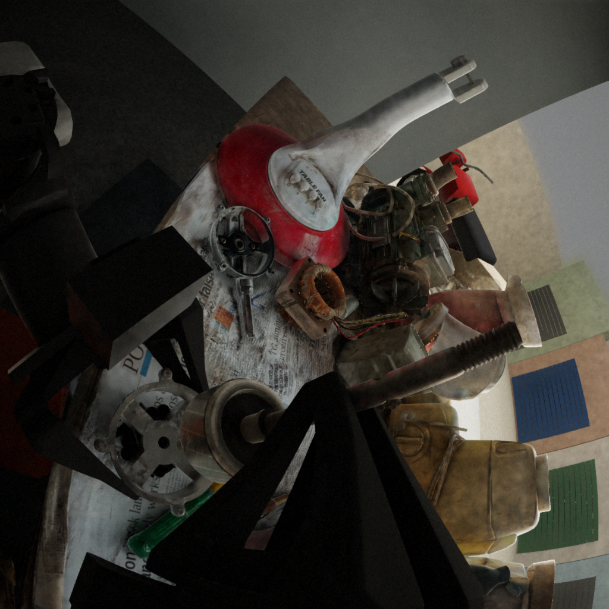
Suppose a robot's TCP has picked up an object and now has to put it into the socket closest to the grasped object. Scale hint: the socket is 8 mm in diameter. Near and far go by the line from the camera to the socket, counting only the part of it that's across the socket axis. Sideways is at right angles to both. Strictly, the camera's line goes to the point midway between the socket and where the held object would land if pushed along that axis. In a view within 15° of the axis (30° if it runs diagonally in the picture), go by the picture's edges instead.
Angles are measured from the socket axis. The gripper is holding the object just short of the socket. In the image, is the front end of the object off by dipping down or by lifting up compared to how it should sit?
down
